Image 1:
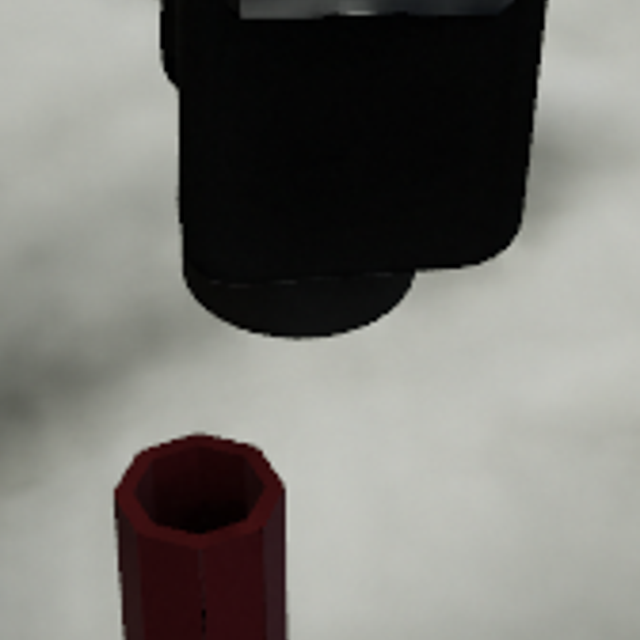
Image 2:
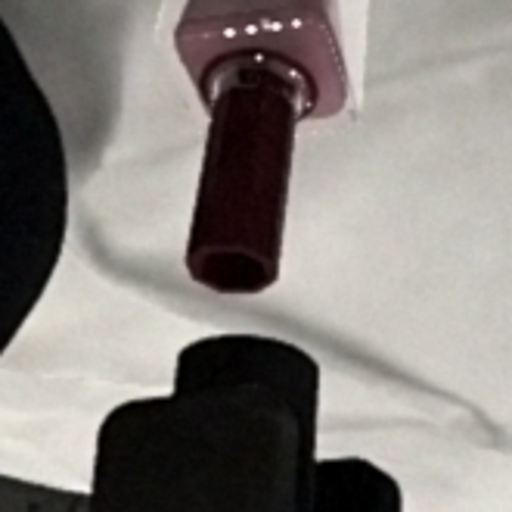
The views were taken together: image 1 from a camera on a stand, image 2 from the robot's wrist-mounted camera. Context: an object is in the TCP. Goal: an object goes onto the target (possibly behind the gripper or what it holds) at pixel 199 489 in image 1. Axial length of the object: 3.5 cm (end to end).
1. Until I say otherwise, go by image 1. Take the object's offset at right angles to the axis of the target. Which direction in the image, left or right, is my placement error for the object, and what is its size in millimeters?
Right, 8 mm

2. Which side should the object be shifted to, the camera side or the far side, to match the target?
The camera side, 4 mm.
